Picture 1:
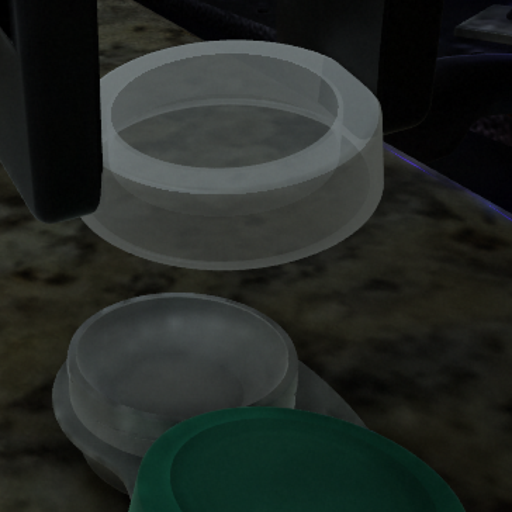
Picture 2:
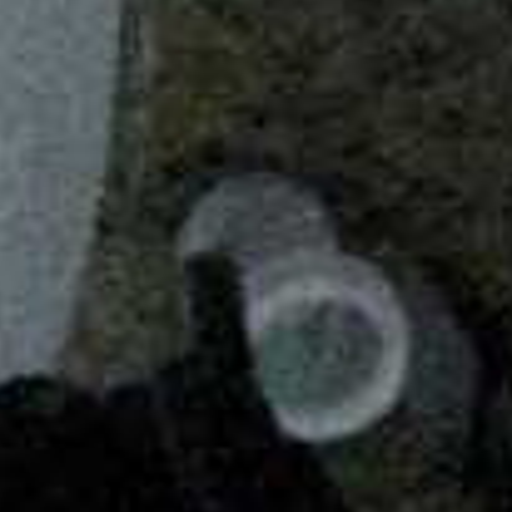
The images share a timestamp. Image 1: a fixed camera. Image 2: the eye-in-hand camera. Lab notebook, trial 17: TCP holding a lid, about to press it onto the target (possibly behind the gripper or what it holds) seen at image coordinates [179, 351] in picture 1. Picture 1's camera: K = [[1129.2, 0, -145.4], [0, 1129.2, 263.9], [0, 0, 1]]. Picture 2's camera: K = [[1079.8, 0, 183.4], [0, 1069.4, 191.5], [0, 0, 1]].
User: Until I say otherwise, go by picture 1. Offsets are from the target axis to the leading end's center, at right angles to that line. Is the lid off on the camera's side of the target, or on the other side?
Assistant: the camera's side
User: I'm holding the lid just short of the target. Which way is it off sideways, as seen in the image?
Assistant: Right.
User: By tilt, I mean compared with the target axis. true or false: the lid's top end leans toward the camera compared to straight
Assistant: true
